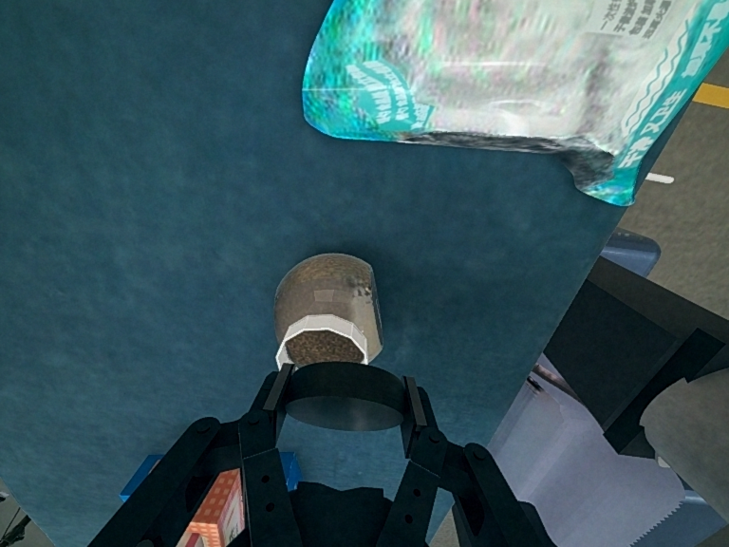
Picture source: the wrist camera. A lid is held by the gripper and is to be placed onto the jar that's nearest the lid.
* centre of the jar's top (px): x=322, y=364
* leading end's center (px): x=347, y=385
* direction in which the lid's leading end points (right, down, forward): [0.06, -0.74, 0.67]
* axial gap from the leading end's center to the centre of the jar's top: 13.9 mm
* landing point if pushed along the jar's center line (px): x=349, y=367
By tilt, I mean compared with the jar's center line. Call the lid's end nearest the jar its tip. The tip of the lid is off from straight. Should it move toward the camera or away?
away
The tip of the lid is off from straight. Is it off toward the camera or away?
toward
